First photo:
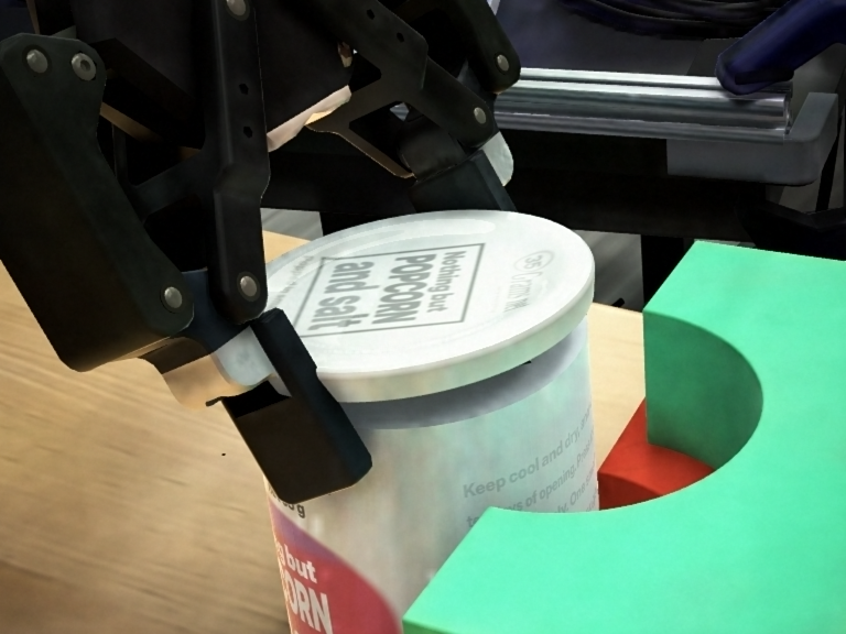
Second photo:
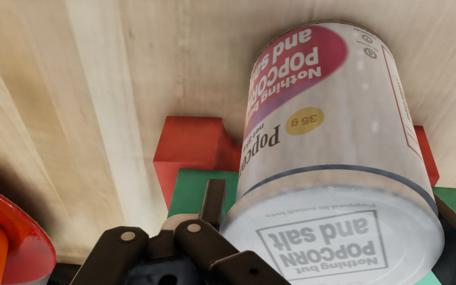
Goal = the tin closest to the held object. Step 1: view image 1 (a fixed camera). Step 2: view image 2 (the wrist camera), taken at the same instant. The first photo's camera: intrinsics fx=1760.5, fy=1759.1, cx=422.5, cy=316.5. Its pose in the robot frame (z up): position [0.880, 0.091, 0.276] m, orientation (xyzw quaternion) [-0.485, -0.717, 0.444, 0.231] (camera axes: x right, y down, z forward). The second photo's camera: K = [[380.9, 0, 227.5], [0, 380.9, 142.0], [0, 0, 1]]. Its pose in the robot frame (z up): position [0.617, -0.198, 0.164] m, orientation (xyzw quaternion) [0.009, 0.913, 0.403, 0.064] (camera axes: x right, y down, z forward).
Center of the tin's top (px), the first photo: x=413, y=330
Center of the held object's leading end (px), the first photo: x=410, y=313
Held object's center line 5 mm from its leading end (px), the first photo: x=406, y=292
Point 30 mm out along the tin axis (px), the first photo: x=399, y=205
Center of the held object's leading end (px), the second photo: x=323, y=241
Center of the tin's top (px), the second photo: x=330, y=225
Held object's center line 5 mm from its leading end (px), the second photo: x=324, y=252
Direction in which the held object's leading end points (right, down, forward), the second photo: [0.06, -0.67, 0.74]
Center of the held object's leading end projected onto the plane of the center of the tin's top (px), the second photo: x=322, y=227
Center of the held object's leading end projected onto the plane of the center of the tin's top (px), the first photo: x=413, y=338

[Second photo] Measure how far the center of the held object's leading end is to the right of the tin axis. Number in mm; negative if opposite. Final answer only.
-3

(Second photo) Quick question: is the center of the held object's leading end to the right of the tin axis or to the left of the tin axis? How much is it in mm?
3 mm left

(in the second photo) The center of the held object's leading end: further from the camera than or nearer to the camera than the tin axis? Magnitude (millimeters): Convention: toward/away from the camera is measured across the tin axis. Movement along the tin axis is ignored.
1 mm further

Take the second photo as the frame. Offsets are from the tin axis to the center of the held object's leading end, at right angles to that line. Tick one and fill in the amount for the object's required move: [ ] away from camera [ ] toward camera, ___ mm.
Toward camera, 1 mm

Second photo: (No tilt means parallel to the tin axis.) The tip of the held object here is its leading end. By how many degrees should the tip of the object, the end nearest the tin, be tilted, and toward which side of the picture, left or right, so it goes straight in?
4° to the right

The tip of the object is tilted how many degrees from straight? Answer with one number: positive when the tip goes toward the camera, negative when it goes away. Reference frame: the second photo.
-5°

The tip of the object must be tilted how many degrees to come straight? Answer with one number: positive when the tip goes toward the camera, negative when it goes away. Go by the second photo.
+5°
